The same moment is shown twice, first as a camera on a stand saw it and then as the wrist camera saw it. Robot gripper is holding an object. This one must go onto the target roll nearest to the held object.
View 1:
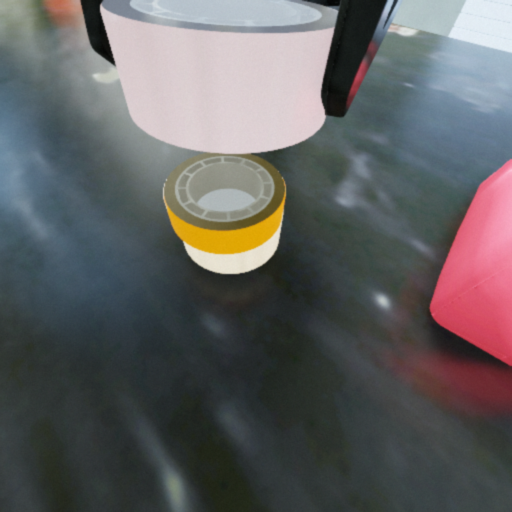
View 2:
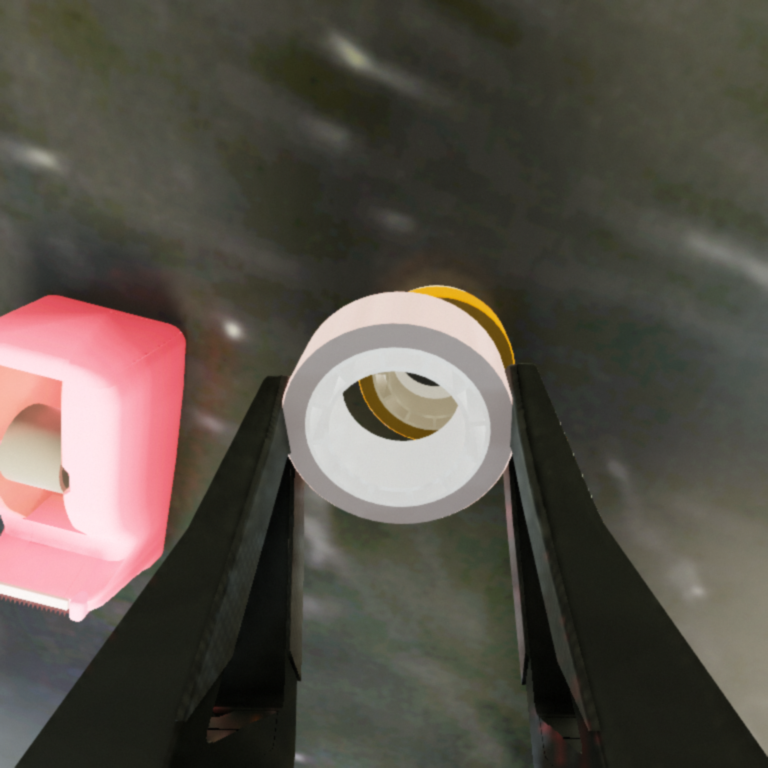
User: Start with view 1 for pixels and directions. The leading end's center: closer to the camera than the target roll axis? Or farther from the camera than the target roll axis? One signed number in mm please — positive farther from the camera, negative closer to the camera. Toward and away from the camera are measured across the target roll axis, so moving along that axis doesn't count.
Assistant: -10

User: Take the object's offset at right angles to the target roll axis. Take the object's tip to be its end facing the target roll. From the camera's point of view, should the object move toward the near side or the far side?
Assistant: Toward the far side.

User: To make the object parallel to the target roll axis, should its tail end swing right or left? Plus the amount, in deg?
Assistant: 2 degrees left

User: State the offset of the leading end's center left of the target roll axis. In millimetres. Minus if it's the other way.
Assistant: -3

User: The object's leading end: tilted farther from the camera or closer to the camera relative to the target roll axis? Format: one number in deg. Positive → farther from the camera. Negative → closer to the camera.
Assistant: -5

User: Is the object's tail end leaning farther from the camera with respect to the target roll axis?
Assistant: yes
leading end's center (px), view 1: (230, 105)
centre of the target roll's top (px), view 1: (225, 185)
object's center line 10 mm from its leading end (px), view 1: (229, 53)
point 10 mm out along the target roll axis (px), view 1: (223, 160)
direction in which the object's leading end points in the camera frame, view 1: [-0.05, 0.65, 0.76]
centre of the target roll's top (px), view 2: (435, 373)
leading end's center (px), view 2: (401, 390)
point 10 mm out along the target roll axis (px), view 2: (435, 386)
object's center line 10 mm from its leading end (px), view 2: (398, 413)
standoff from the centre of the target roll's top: 32 mm
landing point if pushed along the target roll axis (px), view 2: (408, 346)
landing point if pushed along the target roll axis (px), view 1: (234, 205)
